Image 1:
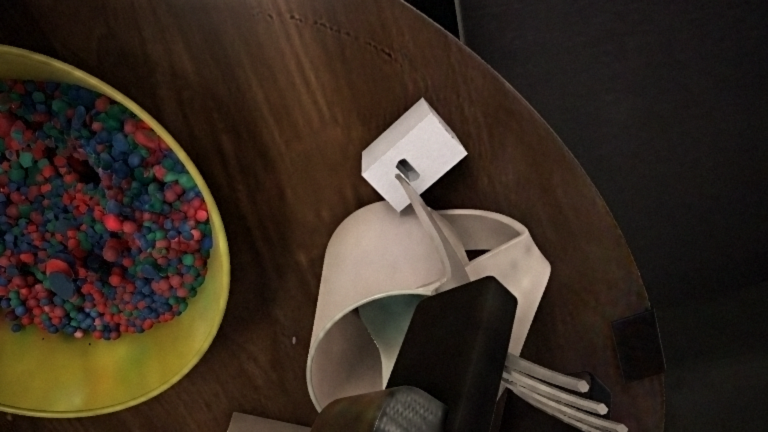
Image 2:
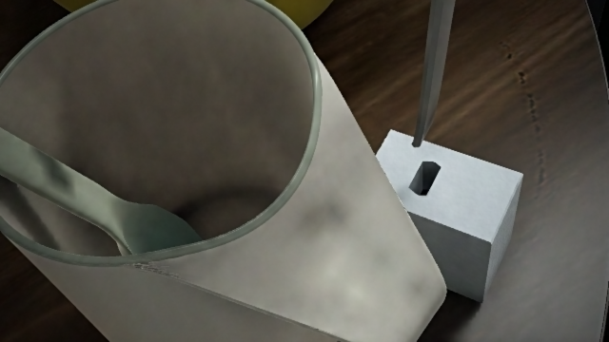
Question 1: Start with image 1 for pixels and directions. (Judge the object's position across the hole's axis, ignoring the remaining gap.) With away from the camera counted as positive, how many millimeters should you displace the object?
1.3 mm

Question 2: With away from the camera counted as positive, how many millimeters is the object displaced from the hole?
-1.3 mm

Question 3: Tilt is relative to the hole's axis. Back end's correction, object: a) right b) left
b

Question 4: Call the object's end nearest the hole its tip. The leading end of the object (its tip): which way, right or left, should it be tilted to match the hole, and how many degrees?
Right, 6°

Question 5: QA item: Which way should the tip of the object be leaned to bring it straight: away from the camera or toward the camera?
The tip should be leaned 2° toward the camera.

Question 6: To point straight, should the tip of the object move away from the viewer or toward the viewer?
toward

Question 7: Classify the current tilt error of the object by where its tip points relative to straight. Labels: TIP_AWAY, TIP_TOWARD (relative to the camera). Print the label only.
TIP_AWAY

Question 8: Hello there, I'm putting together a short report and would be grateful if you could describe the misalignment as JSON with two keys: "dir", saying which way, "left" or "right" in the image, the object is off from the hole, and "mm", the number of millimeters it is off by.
{"dir": "left", "mm": 3.1}
